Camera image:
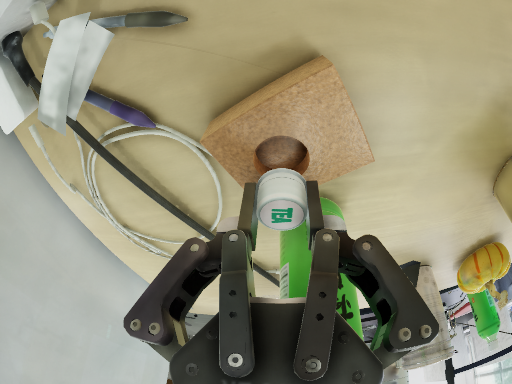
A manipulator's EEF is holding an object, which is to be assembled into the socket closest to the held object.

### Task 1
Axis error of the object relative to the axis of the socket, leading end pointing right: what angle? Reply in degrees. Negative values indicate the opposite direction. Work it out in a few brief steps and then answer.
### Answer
Leading end at (282, 188)
20 mm back along its center line: (282, 211)
If it were straight, that would be at (282, 211)
The difference has a component of 0.2 px left
At about 1.71 px/mm, that's 0.2 / 1.71 = 0.1 mm
Its rear end leans asin(0.1 / 20) = 0° that way
Answer: 0
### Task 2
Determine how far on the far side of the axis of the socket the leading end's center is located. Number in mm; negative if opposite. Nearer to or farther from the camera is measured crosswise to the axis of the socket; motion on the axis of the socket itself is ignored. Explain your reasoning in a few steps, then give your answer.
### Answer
Leading end at (282, 188), socket at (281, 160)
Gap along the axis ≈ 16.0 mm
Pushed straight in, it lands at (281, 173)
Its miss has a component of 12.6 px to the far side
Scale that way ≈ 1.16 px/mm
Offset = 12.6 / 1.16 = 10.9 mm
Answer: +10.9
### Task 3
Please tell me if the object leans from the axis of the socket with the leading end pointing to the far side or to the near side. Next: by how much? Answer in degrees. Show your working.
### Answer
Leading end at (282, 188)
20 mm back along its center line: (282, 211)
If it were straight, that would be at (282, 211)
The difference has a component of 0.4 px to the near side
At about 1.14 px/mm, that's 0.4 / 1.14 = 0.4 mm
Its rear end leans asin(0.4 / 20) = 1° that way, so its leading end points to the far side
Answer: far side, 1°
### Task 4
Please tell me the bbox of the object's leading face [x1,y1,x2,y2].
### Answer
[256, 168, 307, 206]
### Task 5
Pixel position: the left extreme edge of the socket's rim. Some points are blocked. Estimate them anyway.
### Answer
(253, 161)
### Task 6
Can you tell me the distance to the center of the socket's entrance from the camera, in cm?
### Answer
15.2 cm
